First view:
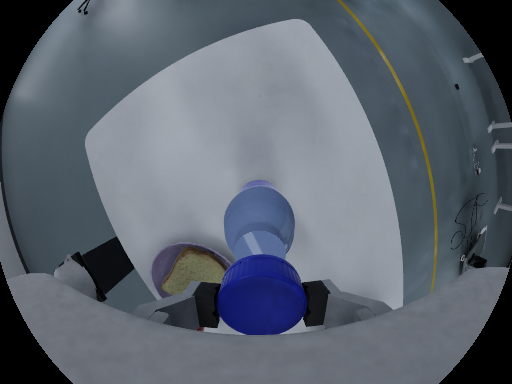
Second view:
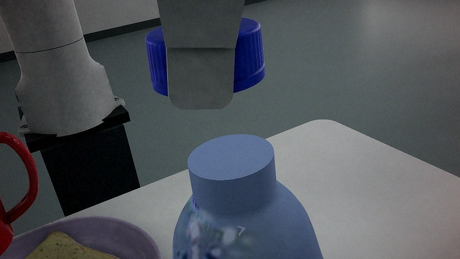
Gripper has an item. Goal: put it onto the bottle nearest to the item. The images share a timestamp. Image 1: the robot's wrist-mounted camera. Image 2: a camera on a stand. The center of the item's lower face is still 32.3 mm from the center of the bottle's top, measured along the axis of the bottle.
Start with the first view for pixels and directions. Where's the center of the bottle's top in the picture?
x=260, y=254
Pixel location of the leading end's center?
x=261, y=288
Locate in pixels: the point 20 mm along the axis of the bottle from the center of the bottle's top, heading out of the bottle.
x=261, y=270
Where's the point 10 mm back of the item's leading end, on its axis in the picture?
x=261, y=300
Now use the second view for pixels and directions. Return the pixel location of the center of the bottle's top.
x=230, y=154
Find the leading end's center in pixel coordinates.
x=208, y=78
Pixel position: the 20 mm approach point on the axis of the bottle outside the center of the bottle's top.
x=224, y=108
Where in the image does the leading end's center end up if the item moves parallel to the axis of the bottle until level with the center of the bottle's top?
x=221, y=156
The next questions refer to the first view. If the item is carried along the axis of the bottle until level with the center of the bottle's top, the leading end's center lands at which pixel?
x=260, y=259
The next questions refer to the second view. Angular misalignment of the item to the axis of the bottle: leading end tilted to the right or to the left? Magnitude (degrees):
2.1 deg left
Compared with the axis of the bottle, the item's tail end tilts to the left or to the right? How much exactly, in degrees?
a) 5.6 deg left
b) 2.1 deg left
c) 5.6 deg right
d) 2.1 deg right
d
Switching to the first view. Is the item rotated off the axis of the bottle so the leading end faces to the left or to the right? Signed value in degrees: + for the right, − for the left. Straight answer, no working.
+0.8
